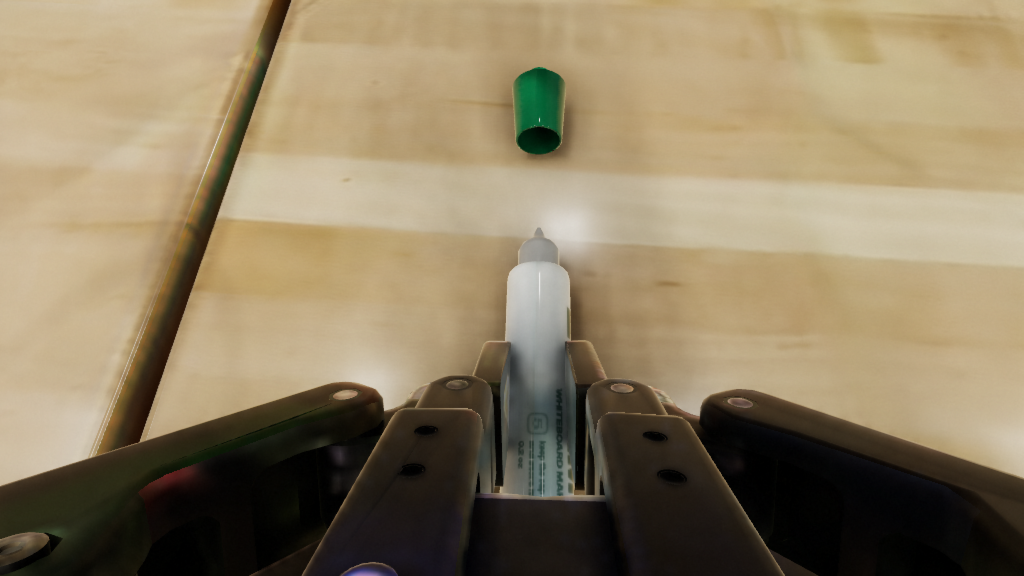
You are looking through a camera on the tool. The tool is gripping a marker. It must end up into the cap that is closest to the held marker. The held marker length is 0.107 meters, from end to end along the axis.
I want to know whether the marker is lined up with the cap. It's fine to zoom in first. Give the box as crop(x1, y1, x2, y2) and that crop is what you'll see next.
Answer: crop(310, 10, 720, 420)
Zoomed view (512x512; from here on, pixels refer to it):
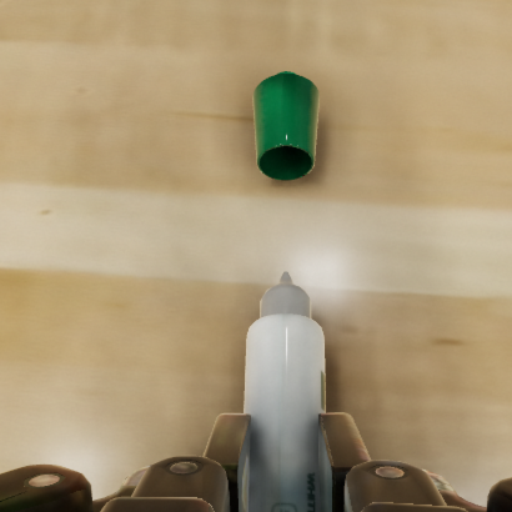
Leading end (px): x=285, y=272
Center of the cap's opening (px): x=285, y=163
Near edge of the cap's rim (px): x=285, y=145
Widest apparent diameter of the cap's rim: 53 px
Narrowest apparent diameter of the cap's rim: 33 px
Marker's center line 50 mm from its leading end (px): x=284, y=480
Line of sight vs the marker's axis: 58 degrees
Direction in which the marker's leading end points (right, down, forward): [0.03, -0.91, 0.42]
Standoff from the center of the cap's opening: 33.3 mm
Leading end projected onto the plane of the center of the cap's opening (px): x=286, y=158

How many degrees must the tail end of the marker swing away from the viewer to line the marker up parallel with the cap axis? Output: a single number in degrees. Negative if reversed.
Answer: 3

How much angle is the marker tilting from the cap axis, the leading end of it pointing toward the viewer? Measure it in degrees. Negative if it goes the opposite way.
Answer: -3

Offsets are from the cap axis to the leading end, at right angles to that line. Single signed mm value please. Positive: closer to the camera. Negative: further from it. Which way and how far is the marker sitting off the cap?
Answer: 2.0

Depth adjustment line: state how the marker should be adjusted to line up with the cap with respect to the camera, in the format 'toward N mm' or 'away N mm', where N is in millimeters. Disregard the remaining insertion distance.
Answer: away 2.0 mm
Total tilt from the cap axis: 3 degrees
